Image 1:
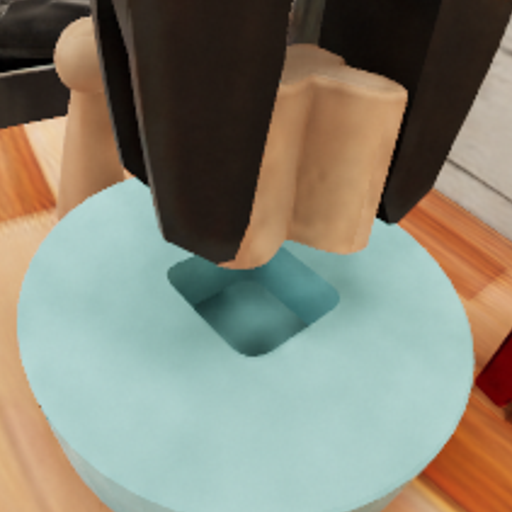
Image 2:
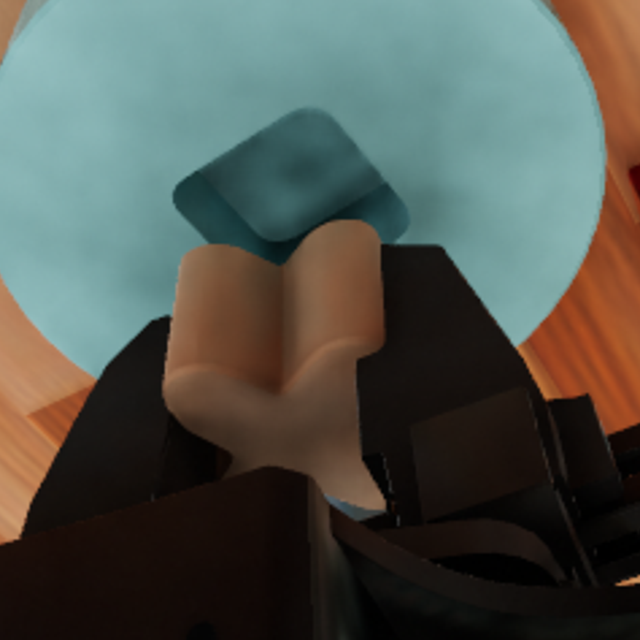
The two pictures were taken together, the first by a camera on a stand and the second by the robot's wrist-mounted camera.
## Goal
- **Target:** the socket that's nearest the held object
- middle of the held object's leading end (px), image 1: (269, 212)
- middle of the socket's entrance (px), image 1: (254, 286)
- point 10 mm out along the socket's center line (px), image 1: (261, 247)
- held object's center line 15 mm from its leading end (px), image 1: (282, 126)
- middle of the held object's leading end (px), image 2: (296, 315)
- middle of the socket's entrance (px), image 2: (293, 209)
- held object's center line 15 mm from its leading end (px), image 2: (297, 389)
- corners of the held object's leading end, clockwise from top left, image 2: (171, 250), (374, 210), (412, 373), (227, 408)
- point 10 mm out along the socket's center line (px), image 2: (295, 252)
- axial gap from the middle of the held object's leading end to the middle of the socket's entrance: 20 mm
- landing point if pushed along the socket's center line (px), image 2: (290, 225)
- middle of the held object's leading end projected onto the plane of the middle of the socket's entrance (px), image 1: (254, 296)
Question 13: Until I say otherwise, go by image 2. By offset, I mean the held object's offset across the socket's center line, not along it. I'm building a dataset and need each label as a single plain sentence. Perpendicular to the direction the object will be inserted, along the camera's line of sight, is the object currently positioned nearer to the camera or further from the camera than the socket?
It is positioned further from the camera.
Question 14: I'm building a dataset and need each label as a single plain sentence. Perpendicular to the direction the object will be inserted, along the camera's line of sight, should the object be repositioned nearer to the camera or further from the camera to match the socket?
It should be repositioned nearer to the camera.
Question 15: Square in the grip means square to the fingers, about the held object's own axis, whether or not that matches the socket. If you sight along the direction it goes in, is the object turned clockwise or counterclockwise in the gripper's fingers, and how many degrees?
Clockwise, 10 degrees
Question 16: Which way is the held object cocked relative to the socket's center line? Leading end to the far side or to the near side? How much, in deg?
5 deg to the far side
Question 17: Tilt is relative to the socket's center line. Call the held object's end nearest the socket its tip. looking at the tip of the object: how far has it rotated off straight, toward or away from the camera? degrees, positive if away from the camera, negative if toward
+5°
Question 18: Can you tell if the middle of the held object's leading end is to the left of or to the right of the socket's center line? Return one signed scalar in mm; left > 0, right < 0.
0
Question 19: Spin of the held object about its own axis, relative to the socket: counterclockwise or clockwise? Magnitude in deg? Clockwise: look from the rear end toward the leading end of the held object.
23 deg clockwise
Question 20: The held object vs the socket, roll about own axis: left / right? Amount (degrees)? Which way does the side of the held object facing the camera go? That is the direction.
23 deg right
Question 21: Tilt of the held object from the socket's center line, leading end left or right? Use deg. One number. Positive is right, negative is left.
2
